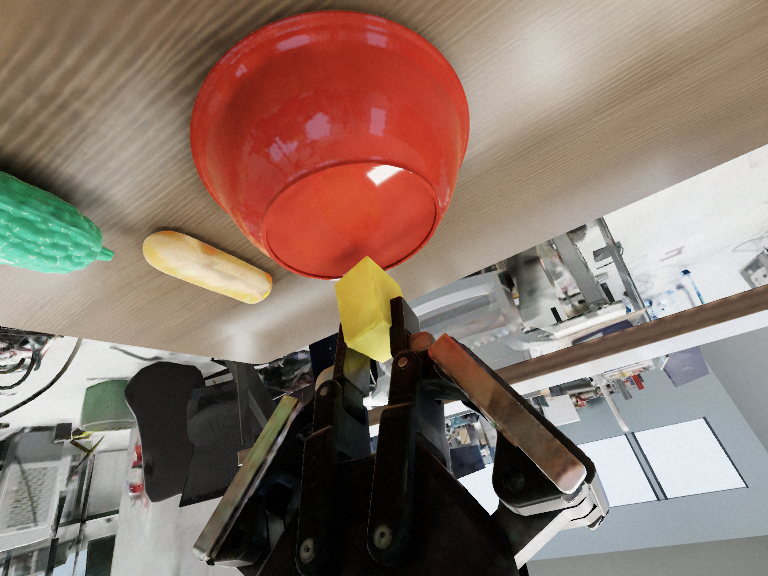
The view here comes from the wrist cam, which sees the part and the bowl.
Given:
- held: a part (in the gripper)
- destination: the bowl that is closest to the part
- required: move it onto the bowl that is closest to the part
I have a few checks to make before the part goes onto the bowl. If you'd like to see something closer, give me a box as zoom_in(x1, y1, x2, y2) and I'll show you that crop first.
zoom_in(230, 80, 540, 390)
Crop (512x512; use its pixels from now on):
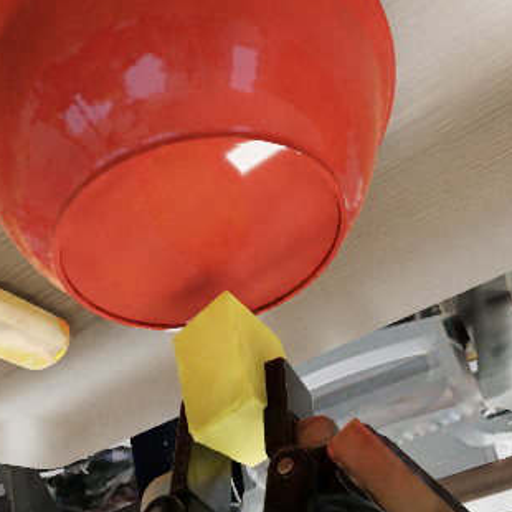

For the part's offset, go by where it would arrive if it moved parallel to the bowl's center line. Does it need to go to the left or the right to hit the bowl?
left

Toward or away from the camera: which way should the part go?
Toward the camera

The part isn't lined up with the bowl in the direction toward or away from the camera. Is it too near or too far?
Too far

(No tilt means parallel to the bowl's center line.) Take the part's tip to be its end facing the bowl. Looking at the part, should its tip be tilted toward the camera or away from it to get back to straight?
toward
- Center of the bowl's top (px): (205, 251)
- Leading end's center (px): (228, 337)
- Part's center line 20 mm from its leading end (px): (240, 388)
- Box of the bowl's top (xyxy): [60, 141, 339, 324]
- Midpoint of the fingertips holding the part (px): (246, 395)
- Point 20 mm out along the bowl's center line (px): (216, 302)
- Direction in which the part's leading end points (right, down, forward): [-0.22, -0.83, 0.51]
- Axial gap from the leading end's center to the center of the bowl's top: 21.9 mm
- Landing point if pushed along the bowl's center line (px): (217, 286)
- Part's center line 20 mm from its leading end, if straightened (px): (239, 390)
